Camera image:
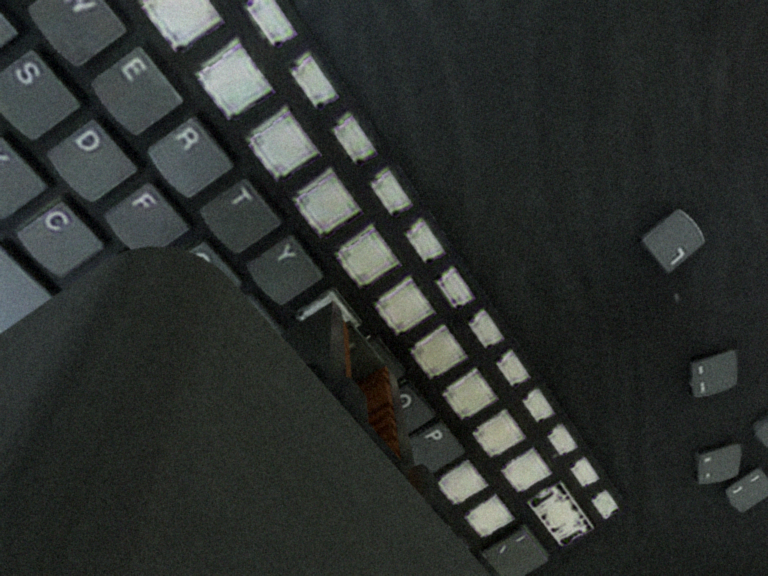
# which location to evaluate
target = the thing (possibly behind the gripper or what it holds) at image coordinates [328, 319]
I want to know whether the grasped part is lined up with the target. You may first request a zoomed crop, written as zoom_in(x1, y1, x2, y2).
zoom_in(260, 270, 440, 450)
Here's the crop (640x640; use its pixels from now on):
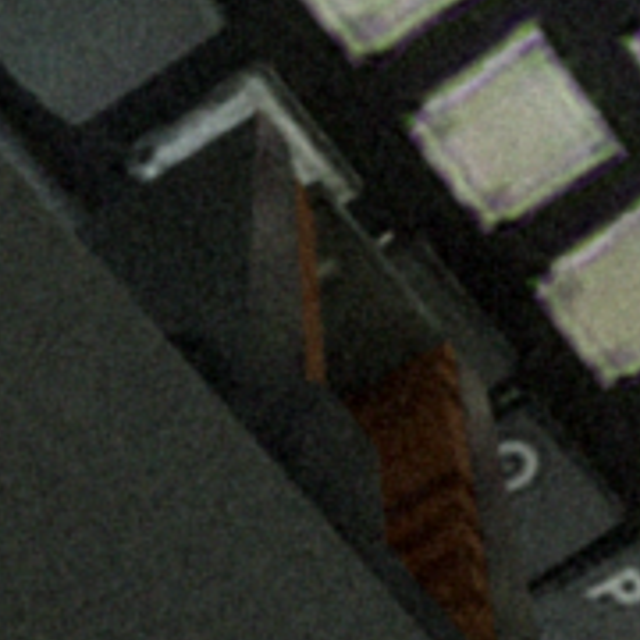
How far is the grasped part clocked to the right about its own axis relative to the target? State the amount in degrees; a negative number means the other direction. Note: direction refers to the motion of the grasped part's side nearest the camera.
-1
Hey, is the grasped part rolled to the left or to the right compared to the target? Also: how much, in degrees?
1° left
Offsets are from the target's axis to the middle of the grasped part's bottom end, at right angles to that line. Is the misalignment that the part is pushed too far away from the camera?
No
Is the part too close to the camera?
Yes.
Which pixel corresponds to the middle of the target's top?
(243, 174)
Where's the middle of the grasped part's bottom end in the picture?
(292, 313)
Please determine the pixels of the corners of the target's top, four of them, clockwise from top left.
(119, 161), (264, 62), (365, 188), (224, 283)
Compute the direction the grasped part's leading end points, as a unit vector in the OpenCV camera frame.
[-0.07, -0.46, 0.89]
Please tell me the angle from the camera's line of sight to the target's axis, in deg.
30
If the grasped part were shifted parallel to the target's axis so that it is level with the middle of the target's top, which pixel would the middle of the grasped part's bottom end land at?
(246, 140)
